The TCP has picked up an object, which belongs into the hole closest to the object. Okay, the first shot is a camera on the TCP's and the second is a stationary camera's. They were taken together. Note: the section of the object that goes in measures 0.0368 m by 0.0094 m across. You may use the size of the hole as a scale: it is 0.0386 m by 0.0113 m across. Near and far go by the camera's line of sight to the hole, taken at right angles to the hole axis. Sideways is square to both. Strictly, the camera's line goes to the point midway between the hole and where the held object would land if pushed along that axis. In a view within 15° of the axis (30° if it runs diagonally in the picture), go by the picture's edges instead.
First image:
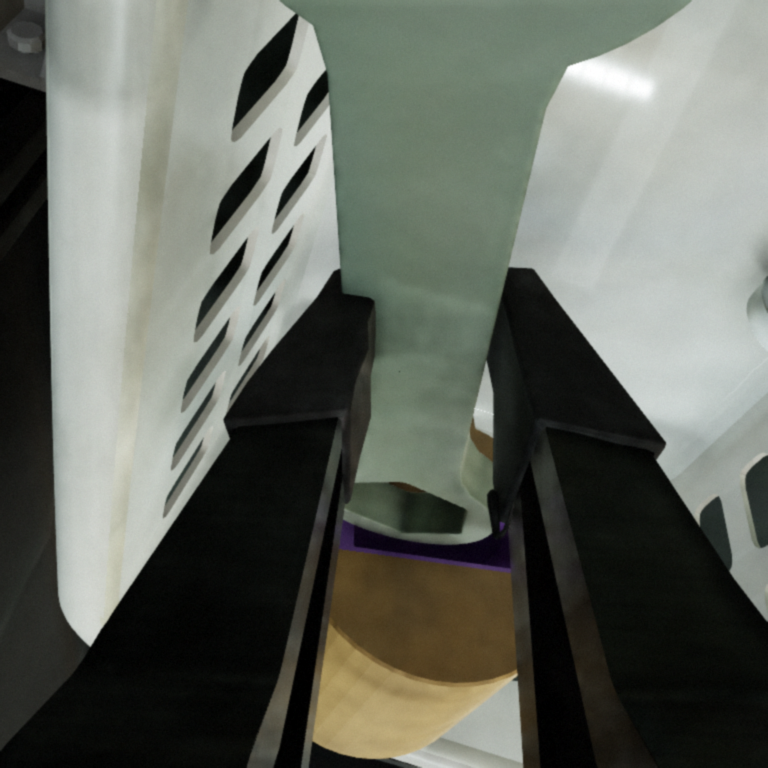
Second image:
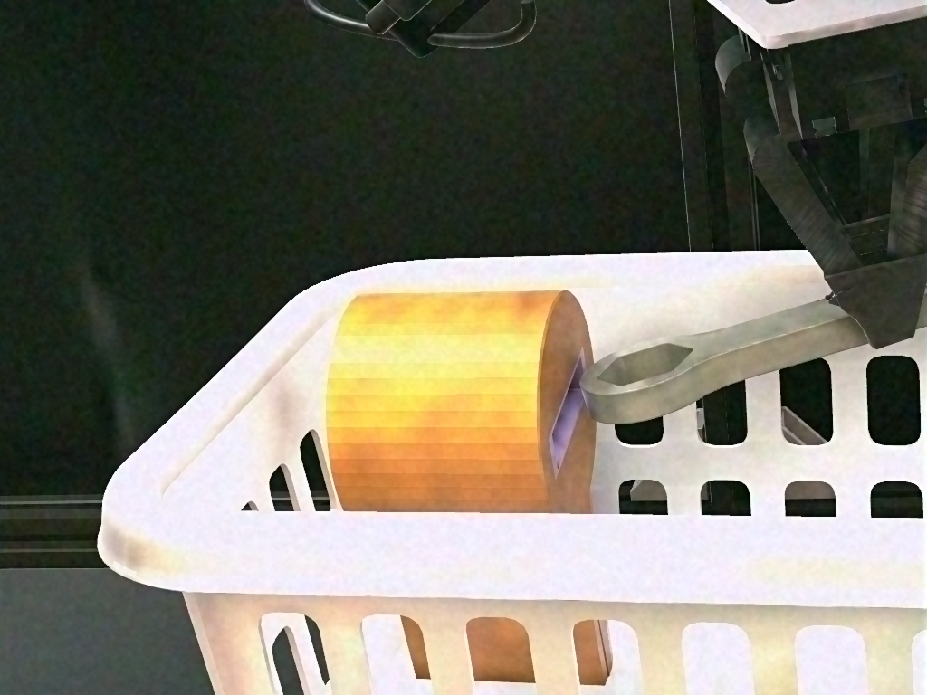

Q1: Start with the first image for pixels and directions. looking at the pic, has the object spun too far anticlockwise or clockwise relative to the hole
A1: clockwise

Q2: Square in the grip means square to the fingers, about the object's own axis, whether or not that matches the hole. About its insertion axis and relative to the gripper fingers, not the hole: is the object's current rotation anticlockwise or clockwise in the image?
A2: clockwise

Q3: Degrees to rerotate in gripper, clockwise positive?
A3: -10°

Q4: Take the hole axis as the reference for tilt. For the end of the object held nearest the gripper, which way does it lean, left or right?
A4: left

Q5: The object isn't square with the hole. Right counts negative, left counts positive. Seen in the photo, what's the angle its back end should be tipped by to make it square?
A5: -8°

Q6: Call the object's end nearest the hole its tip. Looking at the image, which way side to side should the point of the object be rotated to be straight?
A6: Left

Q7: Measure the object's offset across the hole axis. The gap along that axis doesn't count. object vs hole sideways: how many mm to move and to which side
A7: 8.4 mm, right

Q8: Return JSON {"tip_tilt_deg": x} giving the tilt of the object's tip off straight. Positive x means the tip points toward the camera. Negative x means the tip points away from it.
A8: {"tip_tilt_deg": -16}

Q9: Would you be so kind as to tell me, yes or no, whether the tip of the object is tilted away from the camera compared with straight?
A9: Yes
